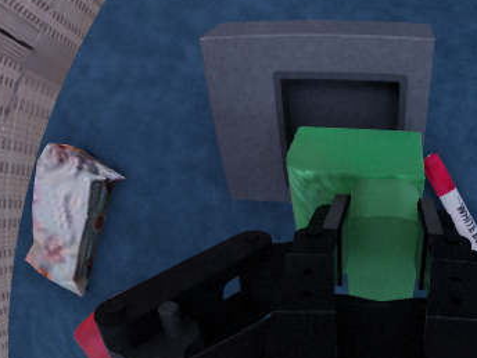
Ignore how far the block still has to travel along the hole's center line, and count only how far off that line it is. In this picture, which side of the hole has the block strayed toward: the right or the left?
It has strayed toward the right.
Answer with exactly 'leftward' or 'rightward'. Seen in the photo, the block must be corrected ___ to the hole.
leftward
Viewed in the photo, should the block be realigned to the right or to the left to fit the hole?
Left
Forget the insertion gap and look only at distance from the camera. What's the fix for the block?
Move it toward the camera.
